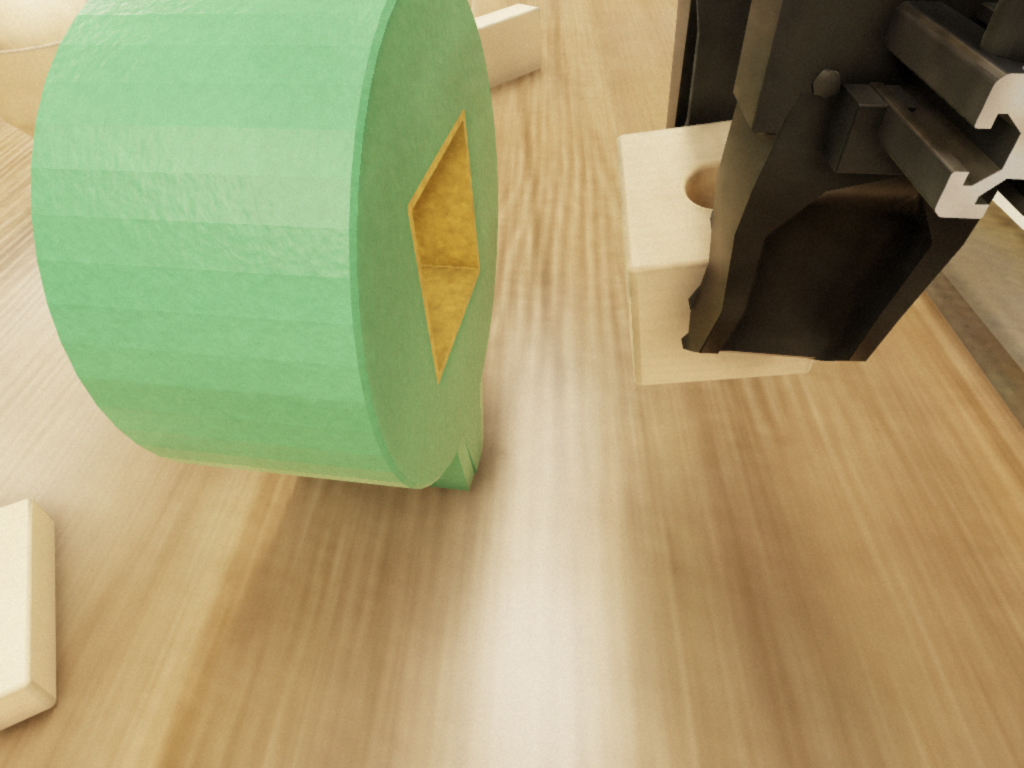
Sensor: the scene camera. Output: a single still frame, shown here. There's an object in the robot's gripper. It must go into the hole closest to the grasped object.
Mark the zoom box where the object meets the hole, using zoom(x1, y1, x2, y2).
zoom(380, 20, 840, 480)
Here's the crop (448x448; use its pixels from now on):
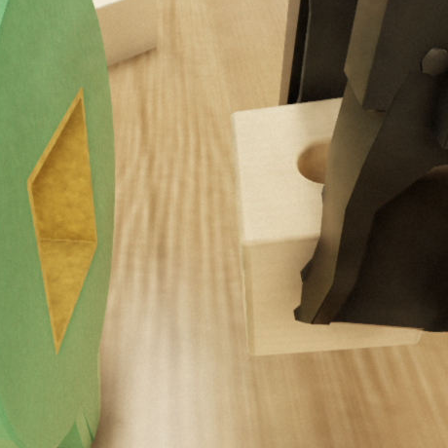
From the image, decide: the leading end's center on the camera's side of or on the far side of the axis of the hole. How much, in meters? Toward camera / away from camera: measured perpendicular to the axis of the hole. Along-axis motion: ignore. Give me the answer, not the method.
far side, 0.0022 m
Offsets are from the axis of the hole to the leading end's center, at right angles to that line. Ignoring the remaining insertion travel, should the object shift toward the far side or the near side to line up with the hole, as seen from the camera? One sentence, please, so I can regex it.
It should shift toward the near side.
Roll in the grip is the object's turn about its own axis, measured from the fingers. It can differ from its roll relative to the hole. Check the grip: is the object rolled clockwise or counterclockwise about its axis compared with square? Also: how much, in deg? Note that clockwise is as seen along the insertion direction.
counterclockwise, 14°
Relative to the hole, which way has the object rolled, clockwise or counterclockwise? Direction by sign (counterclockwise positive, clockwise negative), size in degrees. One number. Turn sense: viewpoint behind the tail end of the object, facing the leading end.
+13
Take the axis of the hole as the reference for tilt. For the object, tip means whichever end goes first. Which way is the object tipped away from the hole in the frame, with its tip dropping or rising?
dropping
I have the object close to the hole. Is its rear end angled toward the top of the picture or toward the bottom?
Top
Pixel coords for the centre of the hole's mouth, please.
(69, 219)
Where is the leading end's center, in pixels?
(238, 238)
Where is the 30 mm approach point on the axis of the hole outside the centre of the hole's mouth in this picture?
(239, 228)
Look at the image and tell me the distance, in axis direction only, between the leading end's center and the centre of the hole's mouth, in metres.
0.0299 m
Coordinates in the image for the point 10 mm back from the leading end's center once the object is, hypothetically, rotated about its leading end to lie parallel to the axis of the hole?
(297, 241)
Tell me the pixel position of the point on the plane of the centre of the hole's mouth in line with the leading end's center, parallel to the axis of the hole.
(72, 229)
